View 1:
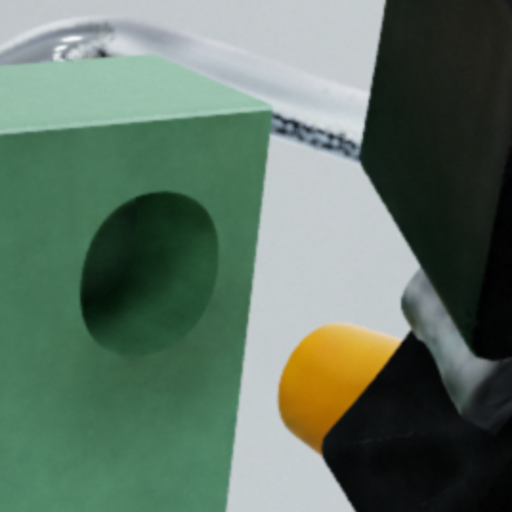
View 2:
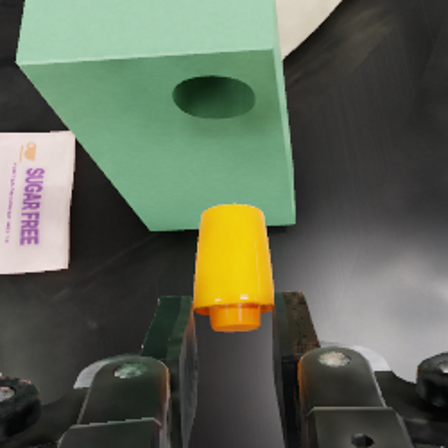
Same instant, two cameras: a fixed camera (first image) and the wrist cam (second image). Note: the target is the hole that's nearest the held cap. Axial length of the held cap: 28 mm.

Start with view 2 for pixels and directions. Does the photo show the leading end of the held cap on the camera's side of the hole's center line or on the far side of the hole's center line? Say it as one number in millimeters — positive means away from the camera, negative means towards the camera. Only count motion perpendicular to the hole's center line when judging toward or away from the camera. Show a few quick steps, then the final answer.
View 2: leading end at [232, 213], hole at [214, 98]
View 1: leading end at [324, 380], hole at [150, 274]
Let g be the gap along the axis, d the offset away from view 2's camera, and s the offset to the right in view 2
s ≈ 4.6 mm
In view 2 it looks 27.3 mm out along the axis: 0.86 g + 0.52 d - 0.01 s = 27.3
In view 1 it looks 2.4 mm across the axis (down is positive): 0.96 d - 0.29 s = 2.4
Solving: g = 29.4 mm, d = 3.9 mm
So: +3.9

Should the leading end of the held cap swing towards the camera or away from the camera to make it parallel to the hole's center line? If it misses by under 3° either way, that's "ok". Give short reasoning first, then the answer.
If it were straight, the held cap would be seen about 69° from end-on
It's seen about 71° from end-on
Its tail end leans 71 - 69 = 2° away from the camera, so its leading end points towards the camera
So: ok
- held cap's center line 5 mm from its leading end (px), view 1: [351, 394]
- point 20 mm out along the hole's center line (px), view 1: [252, 323]
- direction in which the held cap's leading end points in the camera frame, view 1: [-0.69, -0.32, 0.65]
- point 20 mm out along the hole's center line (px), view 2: [213, 170]
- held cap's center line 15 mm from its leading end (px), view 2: [233, 274]
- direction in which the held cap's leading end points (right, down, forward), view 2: [-0.04, -0.93, 0.36]
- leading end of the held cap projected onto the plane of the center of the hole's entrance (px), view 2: [232, 106]
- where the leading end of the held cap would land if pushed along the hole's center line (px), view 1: [172, 306]
